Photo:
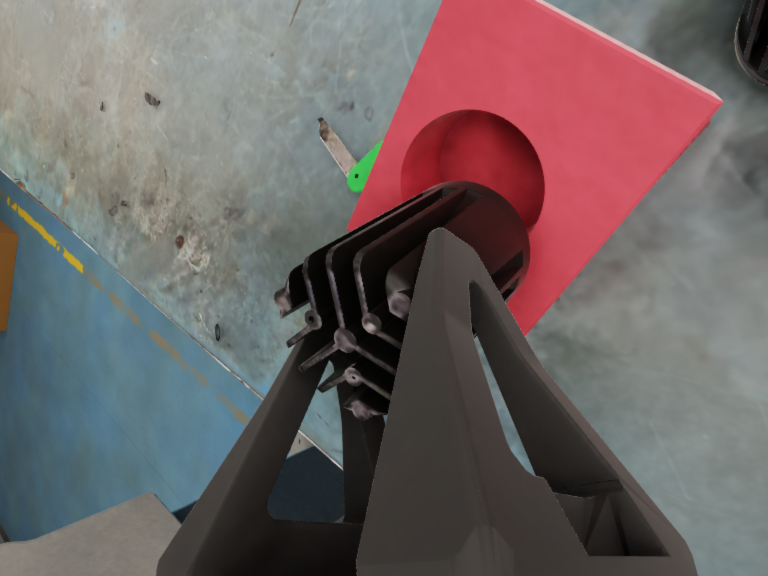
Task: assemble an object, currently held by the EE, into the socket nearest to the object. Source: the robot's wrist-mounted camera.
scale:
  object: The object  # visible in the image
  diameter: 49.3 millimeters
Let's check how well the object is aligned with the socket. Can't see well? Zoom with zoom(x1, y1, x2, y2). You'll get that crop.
zoom(240, 20, 670, 450)
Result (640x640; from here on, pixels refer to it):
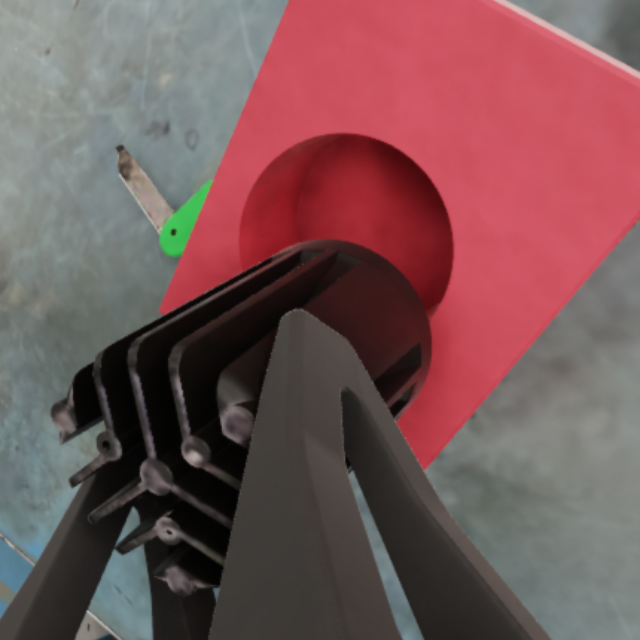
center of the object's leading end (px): (329, 341)
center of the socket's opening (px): (337, 252)
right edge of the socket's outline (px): (452, 267)
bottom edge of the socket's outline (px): (329, 356)
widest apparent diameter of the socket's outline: 227 px
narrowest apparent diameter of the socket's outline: 212 px
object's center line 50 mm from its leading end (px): (231, 418)
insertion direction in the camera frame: [0.50, -0.38, 0.78]
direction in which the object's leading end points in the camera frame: [0.50, -0.35, 0.79]
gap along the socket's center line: 5 mm
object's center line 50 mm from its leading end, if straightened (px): (230, 424)
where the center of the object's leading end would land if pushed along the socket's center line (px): (336, 335)
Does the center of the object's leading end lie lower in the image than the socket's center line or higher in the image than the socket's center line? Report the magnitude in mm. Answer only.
lower, 21 mm
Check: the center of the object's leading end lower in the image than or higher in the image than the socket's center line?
lower
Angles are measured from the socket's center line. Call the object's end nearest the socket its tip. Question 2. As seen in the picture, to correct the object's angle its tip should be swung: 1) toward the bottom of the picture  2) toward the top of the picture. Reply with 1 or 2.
2
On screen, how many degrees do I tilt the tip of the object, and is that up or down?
1.6°, up
